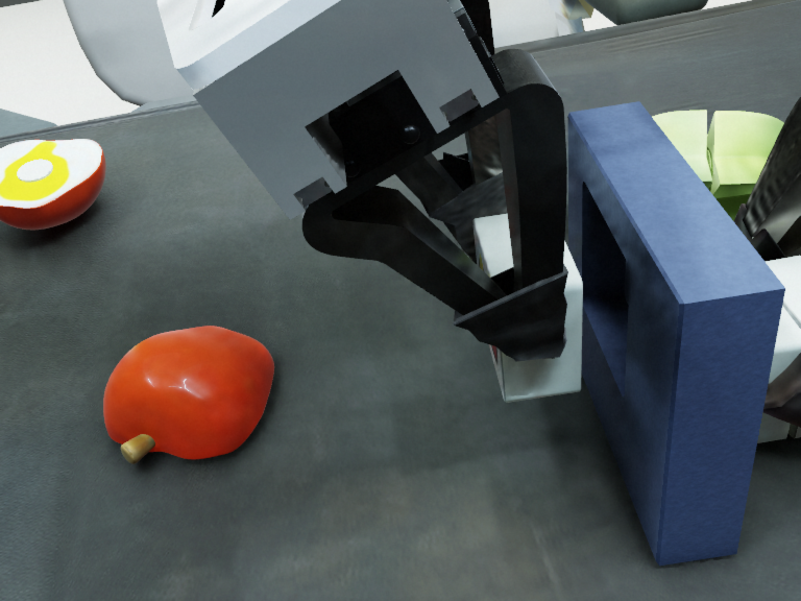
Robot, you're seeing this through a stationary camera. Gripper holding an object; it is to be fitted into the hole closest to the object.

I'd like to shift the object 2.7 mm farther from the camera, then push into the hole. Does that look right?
No. That move goes the wrong way. Move the object 2.7 mm closer to the camera. Then slide it straight in.
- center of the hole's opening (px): (602, 287)
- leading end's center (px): (565, 298)
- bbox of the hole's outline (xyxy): [581, 178, 630, 400]
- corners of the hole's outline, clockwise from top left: (582, 178), (630, 265), (624, 400), (581, 304)
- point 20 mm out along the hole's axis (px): (529, 298)
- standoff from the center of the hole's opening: 9.9 mm
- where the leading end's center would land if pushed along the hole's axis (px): (601, 292)
